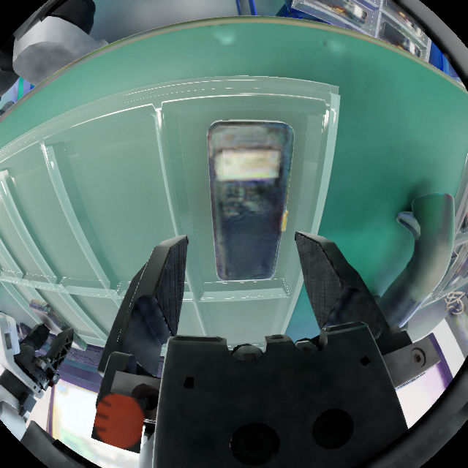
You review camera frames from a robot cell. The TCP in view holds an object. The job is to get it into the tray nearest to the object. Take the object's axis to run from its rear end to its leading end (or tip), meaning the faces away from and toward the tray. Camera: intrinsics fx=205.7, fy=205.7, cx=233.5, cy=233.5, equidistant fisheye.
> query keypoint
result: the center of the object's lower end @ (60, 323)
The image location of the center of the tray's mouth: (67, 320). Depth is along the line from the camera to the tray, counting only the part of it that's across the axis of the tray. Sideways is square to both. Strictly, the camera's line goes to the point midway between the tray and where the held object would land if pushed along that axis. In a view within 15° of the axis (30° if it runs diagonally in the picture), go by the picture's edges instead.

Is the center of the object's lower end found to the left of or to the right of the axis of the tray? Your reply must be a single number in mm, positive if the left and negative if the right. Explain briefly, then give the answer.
Leading end at (60, 323), tray at (67, 320)
Gap along the axis ≈ 7.0 mm
Pushed straight in, it lands at (62, 319)
Its miss has a component of 4.9 px to the left
Scale that way ≈ 0.64 px/mm
Offset = 4.9 / 0.64 = 7.7 mm
Final answer: 7.7
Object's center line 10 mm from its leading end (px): (58, 328)
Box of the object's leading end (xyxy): [31, 297, 88, 344]
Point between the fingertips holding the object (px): (61, 324)
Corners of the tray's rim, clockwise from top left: (23, 285), (57, 291), (109, 347), (75, 339)
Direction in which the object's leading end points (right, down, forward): [-0.02, -0.58, 0.81]
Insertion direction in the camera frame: [-0.04, -0.60, 0.80]
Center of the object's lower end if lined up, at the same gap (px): (65, 324)
